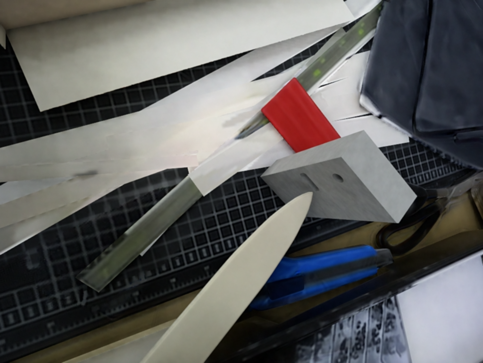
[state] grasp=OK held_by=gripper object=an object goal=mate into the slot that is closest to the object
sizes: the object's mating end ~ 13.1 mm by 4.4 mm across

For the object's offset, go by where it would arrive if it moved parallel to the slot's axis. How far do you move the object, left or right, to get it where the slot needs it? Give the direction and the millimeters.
4.8 mm left
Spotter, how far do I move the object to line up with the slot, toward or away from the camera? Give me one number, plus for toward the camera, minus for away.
+3.5 mm
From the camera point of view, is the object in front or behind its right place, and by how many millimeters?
Behind, 3.5 mm
